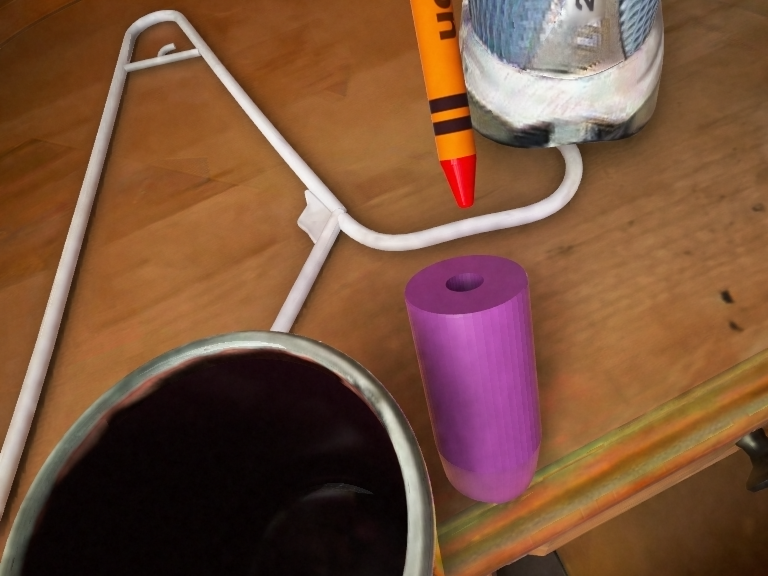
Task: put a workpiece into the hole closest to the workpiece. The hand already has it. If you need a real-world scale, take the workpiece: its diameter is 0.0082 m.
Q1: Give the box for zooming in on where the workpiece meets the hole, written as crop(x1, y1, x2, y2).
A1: crop(300, 40, 620, 360)
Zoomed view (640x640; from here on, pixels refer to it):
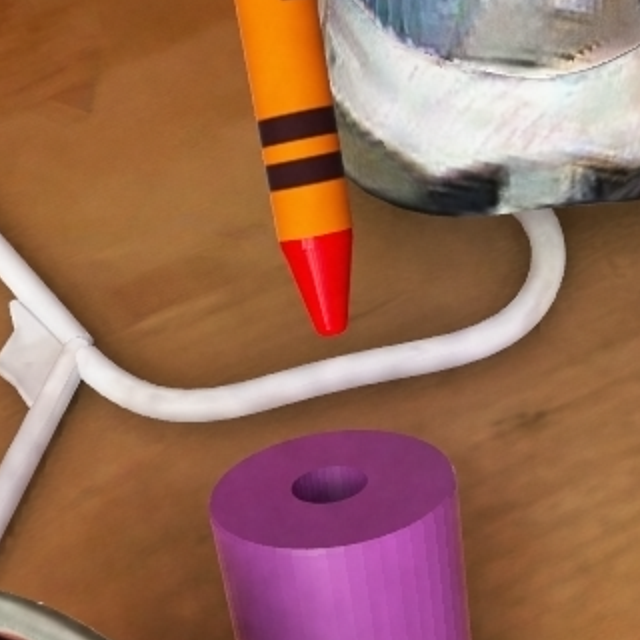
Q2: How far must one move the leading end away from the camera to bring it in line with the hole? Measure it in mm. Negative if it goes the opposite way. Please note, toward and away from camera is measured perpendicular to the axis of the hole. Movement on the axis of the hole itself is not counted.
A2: -1.4
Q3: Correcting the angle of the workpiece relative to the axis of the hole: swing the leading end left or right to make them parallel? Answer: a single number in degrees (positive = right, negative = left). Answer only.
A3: -2
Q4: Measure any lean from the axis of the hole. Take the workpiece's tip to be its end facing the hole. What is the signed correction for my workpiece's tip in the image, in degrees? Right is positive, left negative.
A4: -2°
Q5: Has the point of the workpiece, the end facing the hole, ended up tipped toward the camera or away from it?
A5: Toward the camera
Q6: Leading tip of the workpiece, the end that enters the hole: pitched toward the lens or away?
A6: Toward the lens
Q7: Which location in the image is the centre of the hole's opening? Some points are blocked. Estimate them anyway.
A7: [329, 484]
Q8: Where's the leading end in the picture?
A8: [332, 334]
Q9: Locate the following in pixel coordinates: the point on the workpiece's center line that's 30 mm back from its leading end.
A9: [284, 51]
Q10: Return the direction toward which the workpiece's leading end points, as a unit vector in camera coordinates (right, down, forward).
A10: [0.21, 0.94, 0.27]
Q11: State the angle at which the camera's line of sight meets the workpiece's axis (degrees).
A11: 81 deg
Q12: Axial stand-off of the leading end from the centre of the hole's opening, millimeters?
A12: 17.9 mm
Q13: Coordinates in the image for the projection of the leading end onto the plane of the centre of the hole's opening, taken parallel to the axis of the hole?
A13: [352, 475]
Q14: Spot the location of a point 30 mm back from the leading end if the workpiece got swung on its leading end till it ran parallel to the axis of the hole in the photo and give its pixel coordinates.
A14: [293, 50]
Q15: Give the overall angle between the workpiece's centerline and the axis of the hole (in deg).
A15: 11 deg
